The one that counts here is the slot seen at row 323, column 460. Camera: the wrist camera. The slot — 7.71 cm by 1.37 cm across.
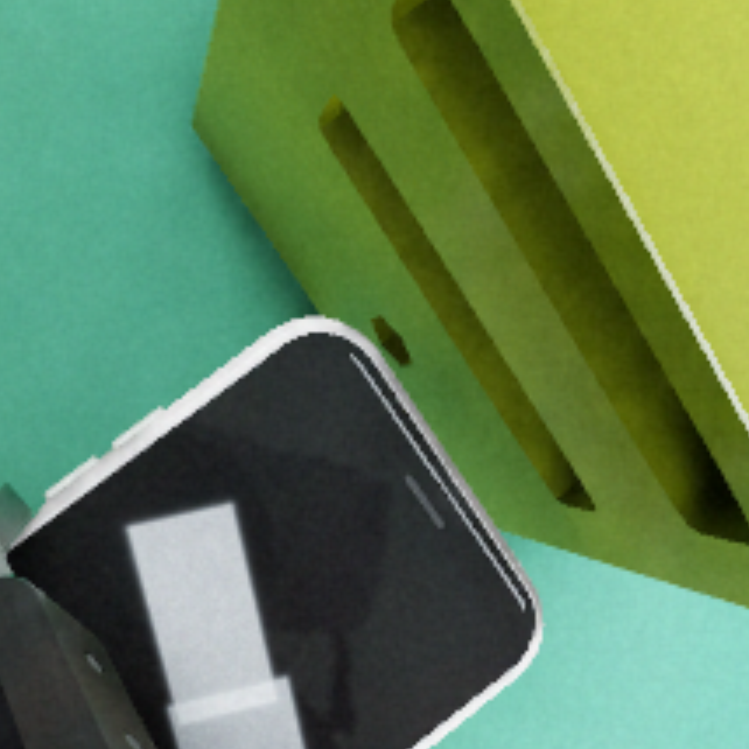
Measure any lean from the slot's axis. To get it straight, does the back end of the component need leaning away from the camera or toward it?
Toward the camera
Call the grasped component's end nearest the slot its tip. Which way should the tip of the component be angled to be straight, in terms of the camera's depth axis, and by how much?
Away from the camera, 2.9°
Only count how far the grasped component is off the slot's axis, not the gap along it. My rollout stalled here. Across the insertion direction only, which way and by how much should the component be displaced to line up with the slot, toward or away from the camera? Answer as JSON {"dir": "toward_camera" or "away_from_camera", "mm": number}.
{"dir": "toward_camera", "mm": 10.2}
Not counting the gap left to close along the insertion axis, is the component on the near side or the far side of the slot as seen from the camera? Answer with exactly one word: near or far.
far
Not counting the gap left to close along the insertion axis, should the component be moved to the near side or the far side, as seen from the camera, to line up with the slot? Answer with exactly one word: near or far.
near
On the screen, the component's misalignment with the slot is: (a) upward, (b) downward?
(b) downward
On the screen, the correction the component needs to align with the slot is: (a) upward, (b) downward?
(a) upward
